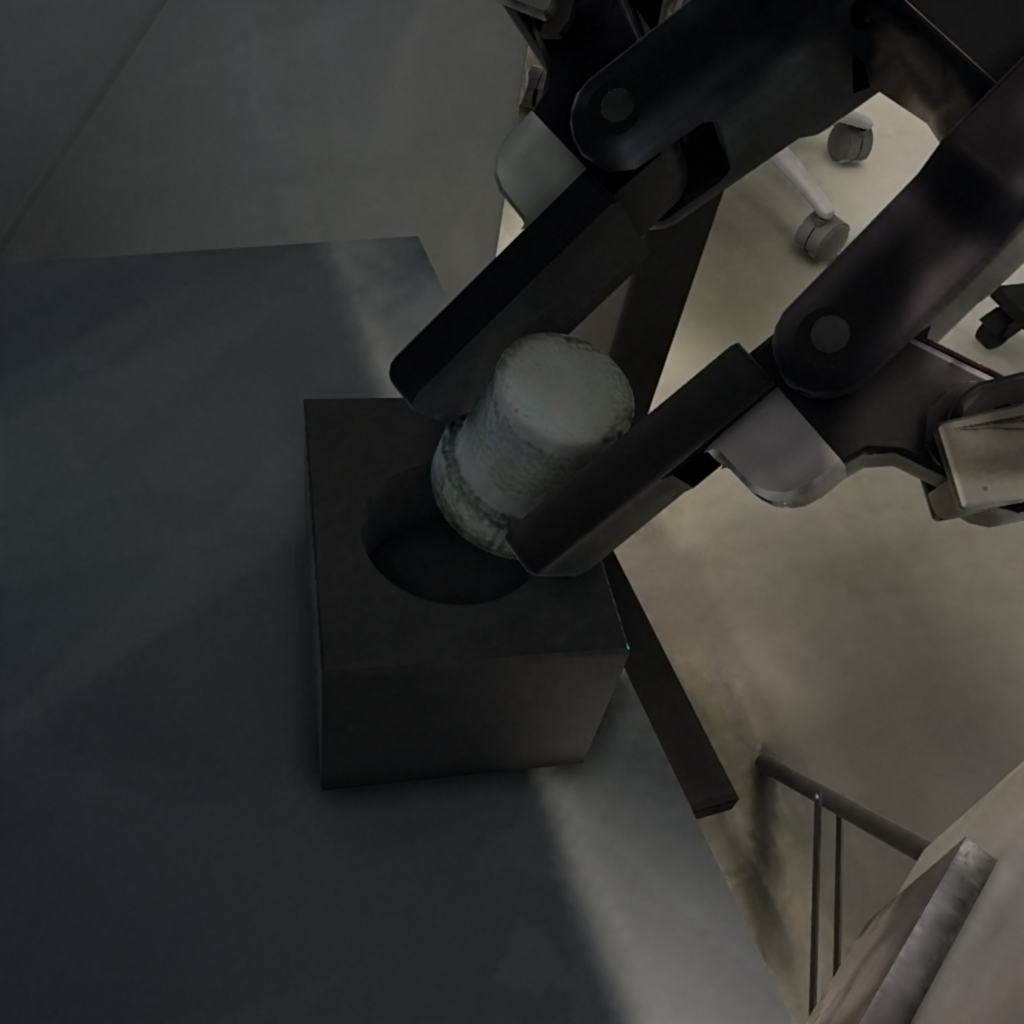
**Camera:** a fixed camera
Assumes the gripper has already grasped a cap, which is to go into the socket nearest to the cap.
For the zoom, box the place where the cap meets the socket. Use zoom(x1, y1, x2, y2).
zoom(300, 260, 770, 730)
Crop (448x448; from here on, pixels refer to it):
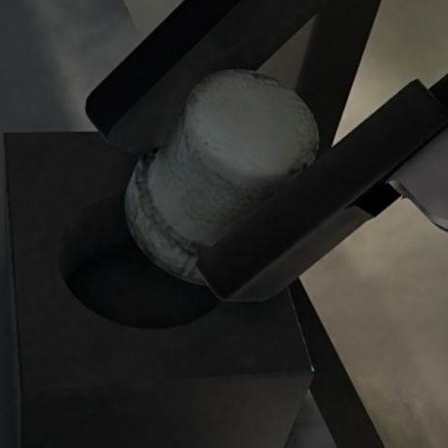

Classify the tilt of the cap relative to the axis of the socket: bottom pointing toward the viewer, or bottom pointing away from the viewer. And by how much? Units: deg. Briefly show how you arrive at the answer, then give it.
Bottom at (201, 217)
20 mm back along its center line: (244, 141)
If it were straight, that would be at (221, 123)
The difference has a component of 10.8 px toward the viewer
At about 4.62 px/mm, that's 10.8 / 4.62 = 2.3 mm
Its back end leans asin(2.3 / 20) = 7° that way, so its bottom points away from the viewer
Answer: Away, 7°

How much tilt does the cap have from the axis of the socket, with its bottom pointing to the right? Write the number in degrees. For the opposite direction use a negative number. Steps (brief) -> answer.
Bottom at (201, 217)
20 mm back along its center line: (244, 141)
If it were straight, that would be at (221, 123)
The difference has a component of 25.0 px to the right
At about 7.0 px/mm, that's 25.0 / 7.0 = 3.6 mm
Its back end leans asin(3.6 / 20) = 10° that way, so its bottom points to the left
Answer: -10

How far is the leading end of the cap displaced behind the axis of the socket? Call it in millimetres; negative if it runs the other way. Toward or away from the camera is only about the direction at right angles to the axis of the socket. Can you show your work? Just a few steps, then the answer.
Bottom at (201, 217), socket at (147, 256)
Gap along the axis ≈ 5.1 mm
Pushed straight in, it lands at (196, 238)
Its miss has a component of 26.8 px away from the viewer
Scale that way ≈ 4.64 px/mm
Offset = 26.8 / 4.64 = 5.8 mm
Answer: 5.8

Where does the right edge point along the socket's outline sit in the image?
(233, 272)

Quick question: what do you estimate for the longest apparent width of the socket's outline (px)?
177 px

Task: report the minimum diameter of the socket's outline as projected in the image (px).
134 px

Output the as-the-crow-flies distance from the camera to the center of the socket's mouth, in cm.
14.8 cm

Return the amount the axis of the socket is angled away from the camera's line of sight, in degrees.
41°
